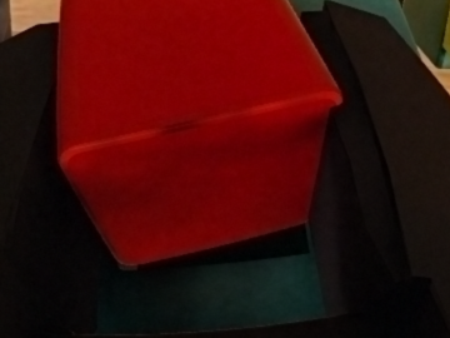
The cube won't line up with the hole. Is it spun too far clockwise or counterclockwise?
It's spun 9° too far counterclockwise.
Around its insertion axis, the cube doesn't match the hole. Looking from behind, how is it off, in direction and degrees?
Counter-clockwise by 9°
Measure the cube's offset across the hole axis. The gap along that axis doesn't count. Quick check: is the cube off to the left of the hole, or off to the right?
It's off to the left.
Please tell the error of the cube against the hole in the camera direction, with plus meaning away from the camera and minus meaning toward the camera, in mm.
-2.0 mm
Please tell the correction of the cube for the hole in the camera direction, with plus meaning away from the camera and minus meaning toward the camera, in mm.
+2.0 mm
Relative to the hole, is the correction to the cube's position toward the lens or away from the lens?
Away from the lens
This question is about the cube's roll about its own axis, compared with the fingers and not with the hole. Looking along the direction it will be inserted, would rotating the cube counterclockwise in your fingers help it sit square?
No
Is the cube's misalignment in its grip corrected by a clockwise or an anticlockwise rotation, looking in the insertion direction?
Clockwise
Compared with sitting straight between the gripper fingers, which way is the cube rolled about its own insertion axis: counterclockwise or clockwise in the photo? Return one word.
counterclockwise
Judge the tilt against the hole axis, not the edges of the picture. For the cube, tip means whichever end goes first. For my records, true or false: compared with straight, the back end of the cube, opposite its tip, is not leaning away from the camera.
False
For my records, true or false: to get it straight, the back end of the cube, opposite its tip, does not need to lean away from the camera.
True
